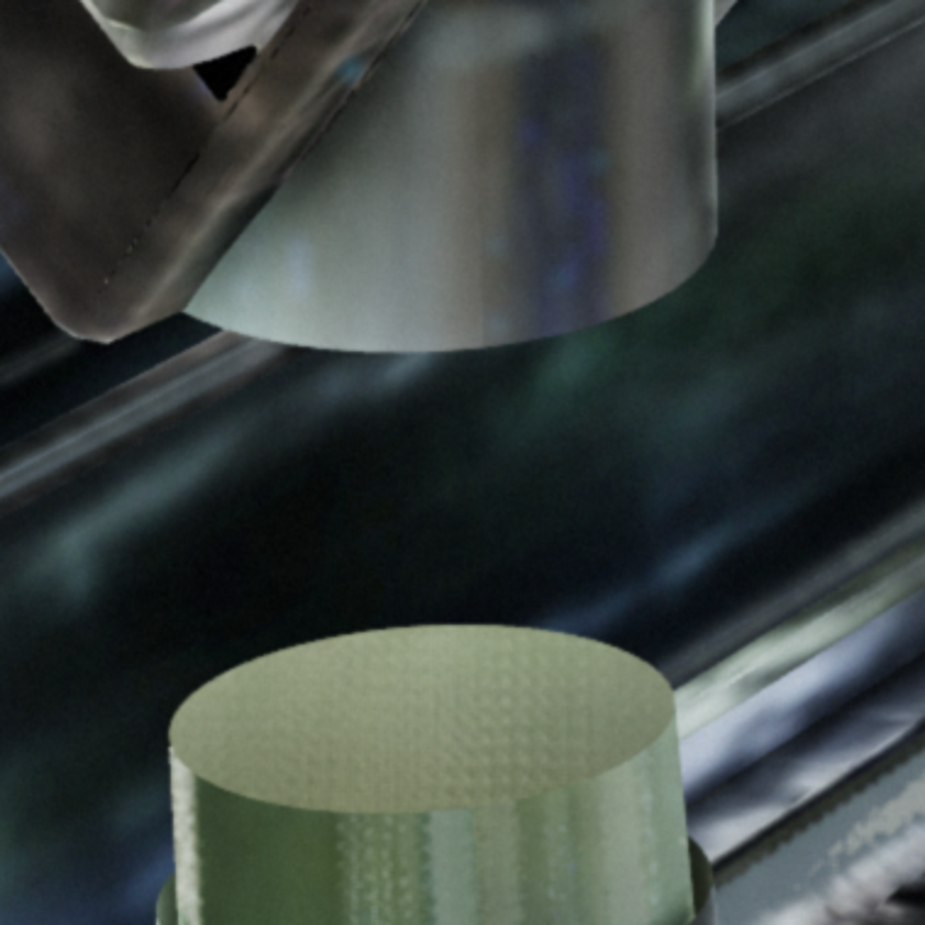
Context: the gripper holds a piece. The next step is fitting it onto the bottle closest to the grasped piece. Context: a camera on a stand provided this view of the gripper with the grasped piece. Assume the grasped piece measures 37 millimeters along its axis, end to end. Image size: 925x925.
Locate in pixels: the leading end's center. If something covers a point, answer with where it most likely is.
(422, 234)
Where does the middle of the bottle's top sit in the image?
(421, 716)
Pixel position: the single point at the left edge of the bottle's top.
(166, 733)
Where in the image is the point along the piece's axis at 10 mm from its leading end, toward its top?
(415, 56)
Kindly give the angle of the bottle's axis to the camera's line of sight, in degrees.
68.5 deg
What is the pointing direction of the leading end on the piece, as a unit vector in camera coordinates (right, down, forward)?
[0.06, 0.90, 0.43]
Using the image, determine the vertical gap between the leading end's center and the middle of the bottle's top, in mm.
28.9 mm
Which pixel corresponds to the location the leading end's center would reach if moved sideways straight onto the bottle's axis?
(385, 209)
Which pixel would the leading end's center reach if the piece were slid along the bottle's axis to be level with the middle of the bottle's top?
(457, 745)
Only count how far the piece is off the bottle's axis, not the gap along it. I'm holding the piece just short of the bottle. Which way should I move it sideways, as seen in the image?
Left.
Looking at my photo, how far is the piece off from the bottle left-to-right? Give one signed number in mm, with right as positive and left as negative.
+1.8 mm
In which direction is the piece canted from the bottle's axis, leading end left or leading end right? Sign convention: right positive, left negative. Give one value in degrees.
-1.7
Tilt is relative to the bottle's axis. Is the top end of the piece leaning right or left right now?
Right
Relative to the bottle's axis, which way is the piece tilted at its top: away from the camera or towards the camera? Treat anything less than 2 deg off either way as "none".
towards
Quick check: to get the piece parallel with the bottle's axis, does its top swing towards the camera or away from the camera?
away
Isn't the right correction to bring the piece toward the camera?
No
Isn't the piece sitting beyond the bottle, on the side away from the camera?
No
